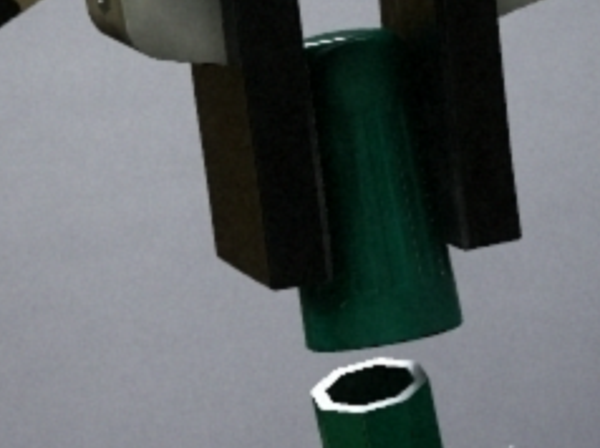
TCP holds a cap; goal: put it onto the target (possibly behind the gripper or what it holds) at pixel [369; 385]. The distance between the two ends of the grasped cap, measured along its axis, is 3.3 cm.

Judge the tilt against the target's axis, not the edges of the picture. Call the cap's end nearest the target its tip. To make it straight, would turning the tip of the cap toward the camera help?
No
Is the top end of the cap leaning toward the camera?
No
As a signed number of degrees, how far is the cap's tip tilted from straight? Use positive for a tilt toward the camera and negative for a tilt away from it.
+17°
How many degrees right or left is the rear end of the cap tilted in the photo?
2° right.
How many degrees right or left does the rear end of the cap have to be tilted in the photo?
2° left.
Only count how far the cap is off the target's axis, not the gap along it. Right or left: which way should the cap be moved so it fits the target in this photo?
left
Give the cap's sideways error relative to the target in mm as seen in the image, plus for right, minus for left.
+2.6 mm
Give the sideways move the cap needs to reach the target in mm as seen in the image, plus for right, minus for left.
-2.6 mm
